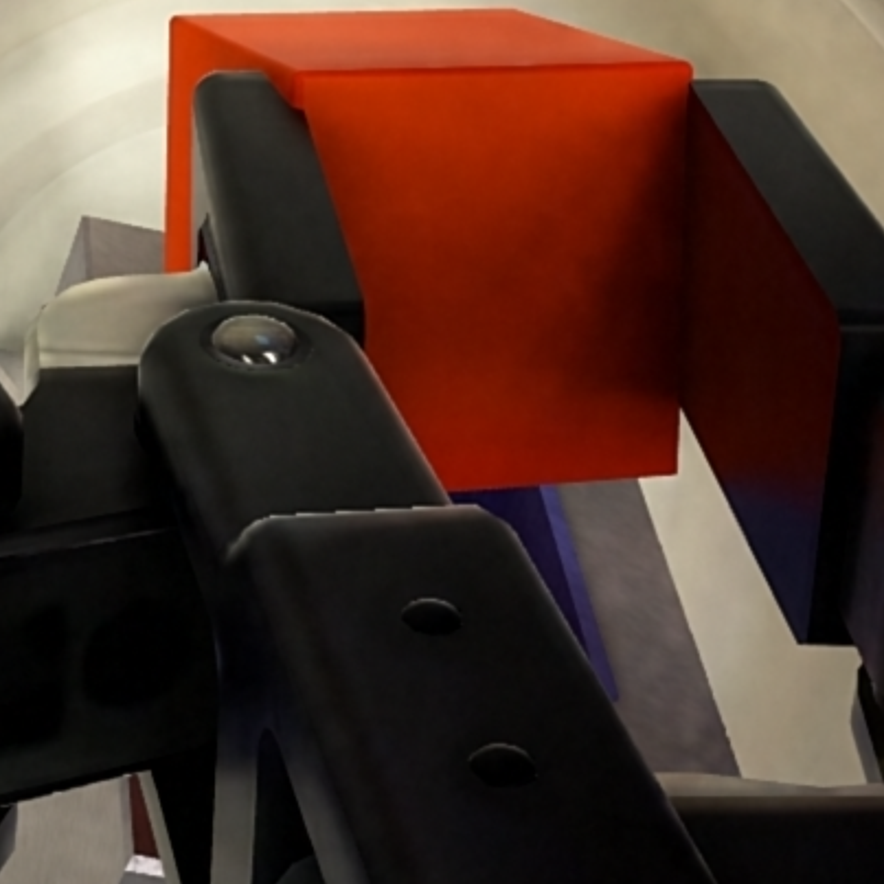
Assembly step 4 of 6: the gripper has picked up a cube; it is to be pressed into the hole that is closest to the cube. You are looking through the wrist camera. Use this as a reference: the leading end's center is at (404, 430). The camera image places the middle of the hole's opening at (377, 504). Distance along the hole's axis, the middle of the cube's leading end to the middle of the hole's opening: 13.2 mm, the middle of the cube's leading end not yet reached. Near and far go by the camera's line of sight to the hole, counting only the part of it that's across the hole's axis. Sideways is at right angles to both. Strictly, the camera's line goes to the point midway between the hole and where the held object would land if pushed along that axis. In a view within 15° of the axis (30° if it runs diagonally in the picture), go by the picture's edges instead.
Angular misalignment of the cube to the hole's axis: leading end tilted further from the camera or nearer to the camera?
nearer
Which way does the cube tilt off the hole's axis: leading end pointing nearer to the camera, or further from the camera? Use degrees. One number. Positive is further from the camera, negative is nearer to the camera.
-18
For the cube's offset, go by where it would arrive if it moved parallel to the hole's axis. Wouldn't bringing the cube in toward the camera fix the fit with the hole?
No
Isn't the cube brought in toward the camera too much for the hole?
Yes
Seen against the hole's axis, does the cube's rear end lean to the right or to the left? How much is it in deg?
left, 22 deg
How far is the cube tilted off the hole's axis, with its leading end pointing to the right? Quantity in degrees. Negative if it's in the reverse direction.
22
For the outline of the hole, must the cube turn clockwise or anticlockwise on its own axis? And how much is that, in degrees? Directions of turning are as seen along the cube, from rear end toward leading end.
clockwise, 9 deg
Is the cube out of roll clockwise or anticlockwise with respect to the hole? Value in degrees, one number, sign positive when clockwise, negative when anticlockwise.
-9
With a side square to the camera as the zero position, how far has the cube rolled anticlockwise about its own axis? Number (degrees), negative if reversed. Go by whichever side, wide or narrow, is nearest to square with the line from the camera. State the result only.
23
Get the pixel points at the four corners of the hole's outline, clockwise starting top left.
(180, 343), (517, 412), (598, 685), (212, 613)
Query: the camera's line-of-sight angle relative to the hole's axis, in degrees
52 deg
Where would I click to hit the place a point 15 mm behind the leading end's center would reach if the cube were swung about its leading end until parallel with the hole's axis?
(474, 273)
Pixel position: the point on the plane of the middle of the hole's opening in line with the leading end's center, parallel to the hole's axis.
(347, 558)
